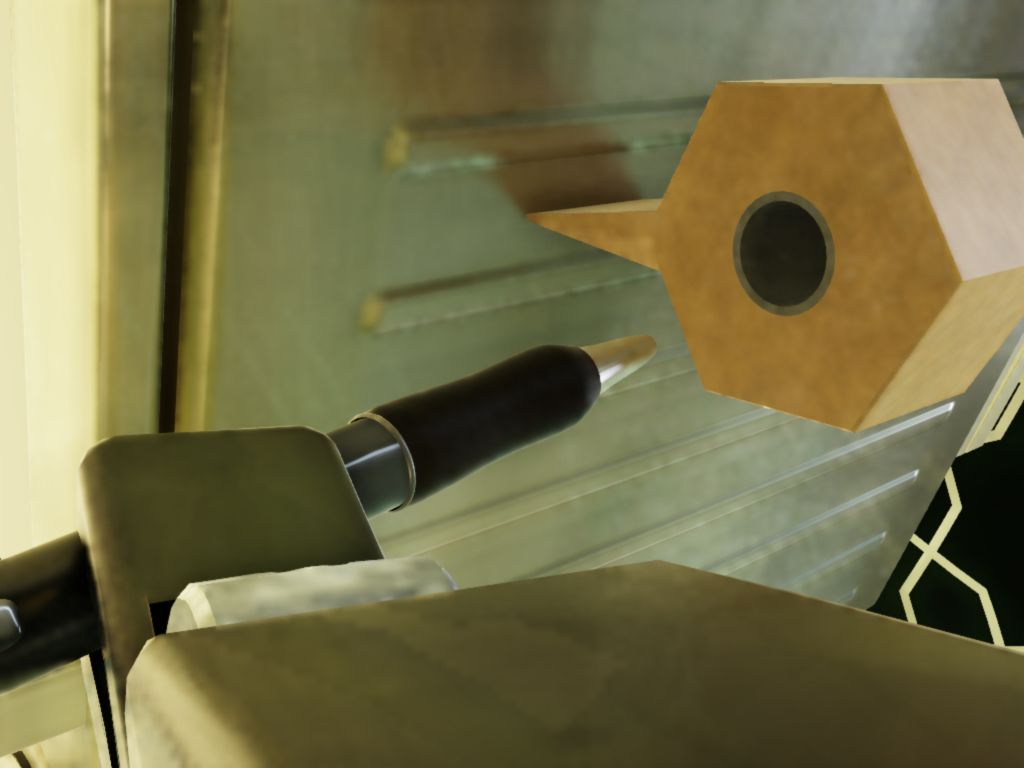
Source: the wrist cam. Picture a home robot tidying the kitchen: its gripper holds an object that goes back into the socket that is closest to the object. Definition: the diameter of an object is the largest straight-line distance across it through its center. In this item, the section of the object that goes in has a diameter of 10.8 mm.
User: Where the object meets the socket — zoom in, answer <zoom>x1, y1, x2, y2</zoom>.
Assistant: <zoom>340, 90, 870, 620</zoom>
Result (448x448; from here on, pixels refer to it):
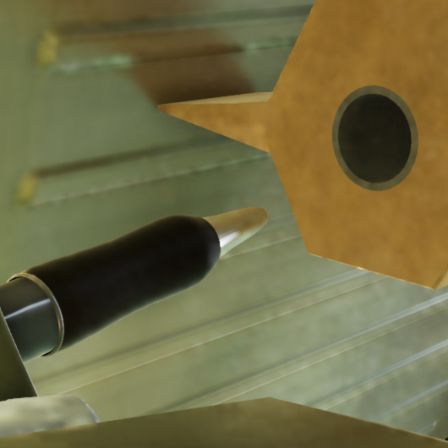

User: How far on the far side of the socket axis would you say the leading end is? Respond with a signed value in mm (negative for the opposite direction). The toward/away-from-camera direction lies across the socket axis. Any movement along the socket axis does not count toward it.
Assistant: 11.1

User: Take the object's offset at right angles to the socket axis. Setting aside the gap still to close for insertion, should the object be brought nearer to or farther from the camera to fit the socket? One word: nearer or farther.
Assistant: nearer

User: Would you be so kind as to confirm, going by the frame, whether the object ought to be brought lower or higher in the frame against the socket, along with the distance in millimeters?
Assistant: Higher, 8.1 mm

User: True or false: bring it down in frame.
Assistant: False

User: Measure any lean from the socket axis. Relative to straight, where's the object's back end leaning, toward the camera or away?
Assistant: It's leaning toward the camera.

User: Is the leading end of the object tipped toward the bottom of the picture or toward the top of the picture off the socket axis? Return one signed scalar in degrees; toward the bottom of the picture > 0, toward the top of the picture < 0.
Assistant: -5.9

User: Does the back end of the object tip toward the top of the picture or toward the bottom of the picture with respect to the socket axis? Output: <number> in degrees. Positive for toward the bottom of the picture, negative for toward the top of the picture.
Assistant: 5.9
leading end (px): (261, 215)
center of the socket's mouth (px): (373, 138)
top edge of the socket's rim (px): (364, 94)
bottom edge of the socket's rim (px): (382, 182)
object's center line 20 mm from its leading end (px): (180, 250)
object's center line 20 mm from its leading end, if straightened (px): (164, 239)
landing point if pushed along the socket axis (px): (331, 198)
